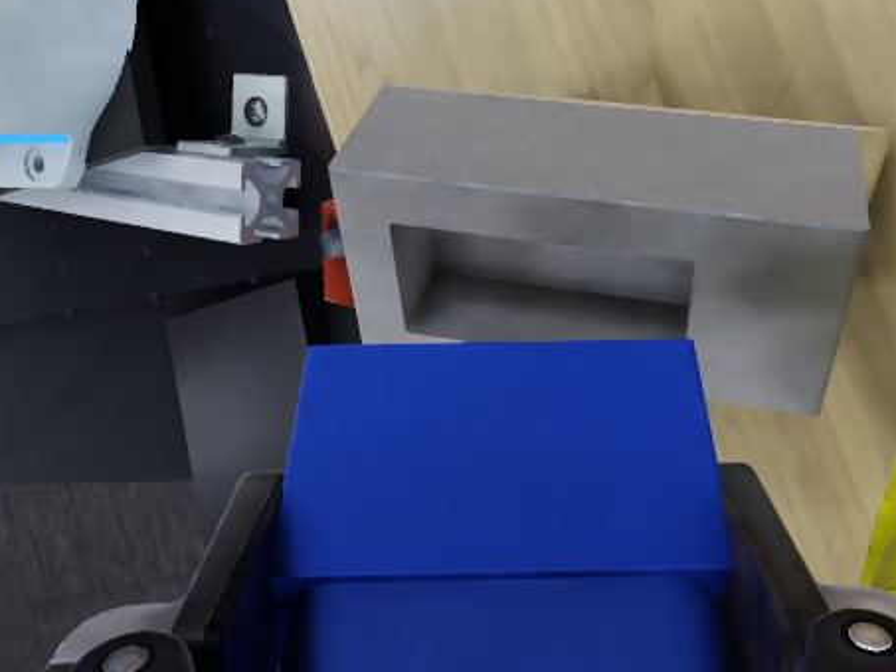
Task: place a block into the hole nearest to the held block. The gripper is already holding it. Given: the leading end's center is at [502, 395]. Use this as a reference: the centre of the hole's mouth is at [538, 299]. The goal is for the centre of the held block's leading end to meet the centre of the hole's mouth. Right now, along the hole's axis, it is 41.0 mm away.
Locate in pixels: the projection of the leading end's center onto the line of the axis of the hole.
[492, 450]

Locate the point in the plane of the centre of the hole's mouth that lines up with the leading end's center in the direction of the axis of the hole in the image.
[549, 245]

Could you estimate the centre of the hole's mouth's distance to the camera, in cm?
20.1 cm

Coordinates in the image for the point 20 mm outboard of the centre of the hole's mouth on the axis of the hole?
[518, 366]

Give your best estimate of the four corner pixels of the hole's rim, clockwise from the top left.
[388, 222], [695, 261], [682, 373], [405, 332]

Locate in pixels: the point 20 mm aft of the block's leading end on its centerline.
[503, 502]

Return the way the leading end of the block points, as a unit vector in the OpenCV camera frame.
[-0.02, -0.69, 0.72]

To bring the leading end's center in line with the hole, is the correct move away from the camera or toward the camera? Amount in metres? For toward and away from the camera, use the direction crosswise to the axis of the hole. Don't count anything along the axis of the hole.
Away, 0.0165 m

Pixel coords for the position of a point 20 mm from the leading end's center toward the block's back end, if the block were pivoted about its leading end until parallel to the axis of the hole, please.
[472, 492]

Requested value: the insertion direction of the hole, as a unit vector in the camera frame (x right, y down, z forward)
[0.22, -0.60, 0.77]

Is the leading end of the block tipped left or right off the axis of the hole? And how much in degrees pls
Left, 15°

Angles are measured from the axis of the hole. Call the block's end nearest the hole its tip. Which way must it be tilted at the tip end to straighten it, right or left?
right

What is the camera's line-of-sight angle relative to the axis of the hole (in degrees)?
46°

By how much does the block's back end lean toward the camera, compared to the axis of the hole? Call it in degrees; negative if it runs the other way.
-3

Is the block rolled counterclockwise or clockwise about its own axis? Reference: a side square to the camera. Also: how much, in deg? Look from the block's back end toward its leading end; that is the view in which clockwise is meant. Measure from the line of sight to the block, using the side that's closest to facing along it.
Counterclockwise, 1°

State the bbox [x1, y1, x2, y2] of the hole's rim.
[388, 222, 695, 373]

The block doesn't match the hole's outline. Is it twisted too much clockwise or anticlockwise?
clockwise
